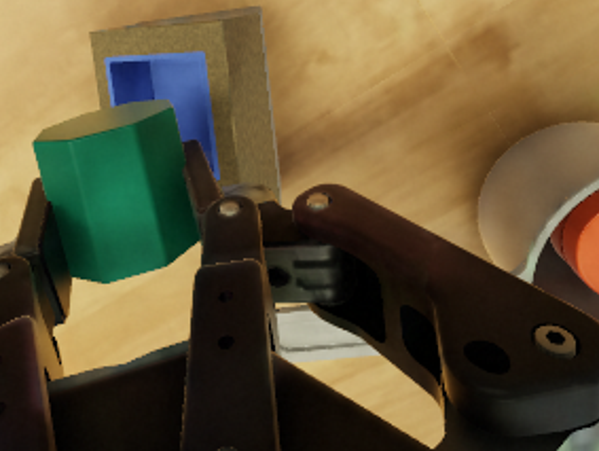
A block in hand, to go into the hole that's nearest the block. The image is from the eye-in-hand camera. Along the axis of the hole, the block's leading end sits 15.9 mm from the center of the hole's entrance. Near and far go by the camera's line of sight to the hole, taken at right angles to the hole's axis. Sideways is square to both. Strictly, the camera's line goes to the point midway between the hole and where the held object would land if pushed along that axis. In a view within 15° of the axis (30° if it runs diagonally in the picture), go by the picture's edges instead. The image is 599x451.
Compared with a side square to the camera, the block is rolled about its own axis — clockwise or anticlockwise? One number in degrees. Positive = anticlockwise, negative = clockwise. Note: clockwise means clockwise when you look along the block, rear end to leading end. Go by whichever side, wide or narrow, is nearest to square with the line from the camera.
-20
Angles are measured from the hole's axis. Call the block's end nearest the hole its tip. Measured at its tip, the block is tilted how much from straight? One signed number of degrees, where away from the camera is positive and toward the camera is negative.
-6°
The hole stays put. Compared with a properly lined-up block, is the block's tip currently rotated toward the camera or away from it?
The tip is rotated 6° toward the camera.
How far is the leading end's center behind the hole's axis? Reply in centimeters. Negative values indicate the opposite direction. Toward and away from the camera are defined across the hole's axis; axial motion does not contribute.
-0.84
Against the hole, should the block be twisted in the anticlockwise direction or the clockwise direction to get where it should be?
clockwise
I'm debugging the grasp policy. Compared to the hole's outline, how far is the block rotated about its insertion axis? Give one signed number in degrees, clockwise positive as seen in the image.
-5°
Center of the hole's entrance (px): (159, 116)
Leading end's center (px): (164, 158)
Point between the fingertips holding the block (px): (125, 184)
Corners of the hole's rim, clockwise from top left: (108, 62), (200, 57), (214, 174), (123, 167)
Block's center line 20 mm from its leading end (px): (117, 184)
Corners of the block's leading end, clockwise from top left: (129, 101), (172, 97), (200, 218), (156, 214)
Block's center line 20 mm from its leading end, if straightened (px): (121, 181)
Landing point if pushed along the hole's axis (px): (193, 143)
